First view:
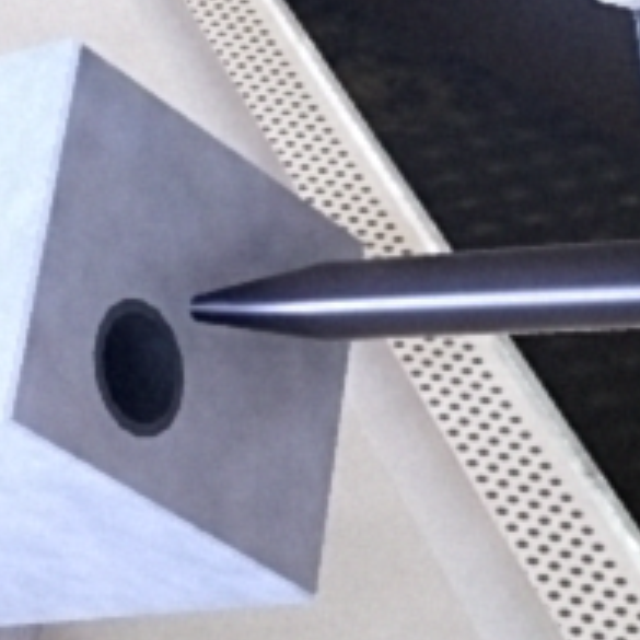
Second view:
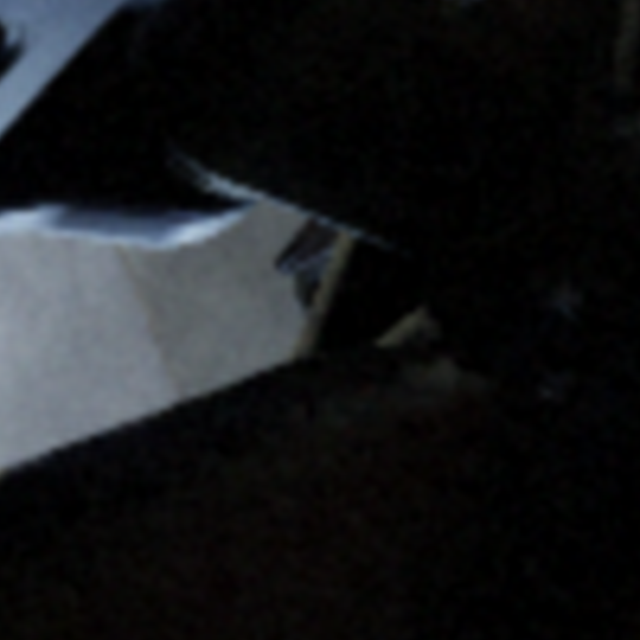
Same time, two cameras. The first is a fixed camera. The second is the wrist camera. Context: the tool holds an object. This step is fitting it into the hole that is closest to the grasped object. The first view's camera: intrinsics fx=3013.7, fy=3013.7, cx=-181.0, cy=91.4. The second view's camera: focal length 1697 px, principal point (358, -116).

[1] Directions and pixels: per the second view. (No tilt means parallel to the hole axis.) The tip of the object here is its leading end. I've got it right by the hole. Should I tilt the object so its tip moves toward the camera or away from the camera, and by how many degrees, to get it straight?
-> Tip away from the camera, 5°
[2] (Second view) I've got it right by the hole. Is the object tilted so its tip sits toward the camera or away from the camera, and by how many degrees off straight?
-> Tip toward the camera, 5°
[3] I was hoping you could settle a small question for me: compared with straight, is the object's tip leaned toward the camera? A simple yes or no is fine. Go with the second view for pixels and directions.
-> Yes
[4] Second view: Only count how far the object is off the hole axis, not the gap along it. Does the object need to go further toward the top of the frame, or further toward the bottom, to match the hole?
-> Further toward the bottom
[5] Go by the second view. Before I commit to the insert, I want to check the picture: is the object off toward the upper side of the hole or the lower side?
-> It's off toward the upper side in the picture.
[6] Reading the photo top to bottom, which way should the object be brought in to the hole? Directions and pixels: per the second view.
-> Toward the bottom
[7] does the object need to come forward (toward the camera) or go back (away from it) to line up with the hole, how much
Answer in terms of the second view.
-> back, 5 mm
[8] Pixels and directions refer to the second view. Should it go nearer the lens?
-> No
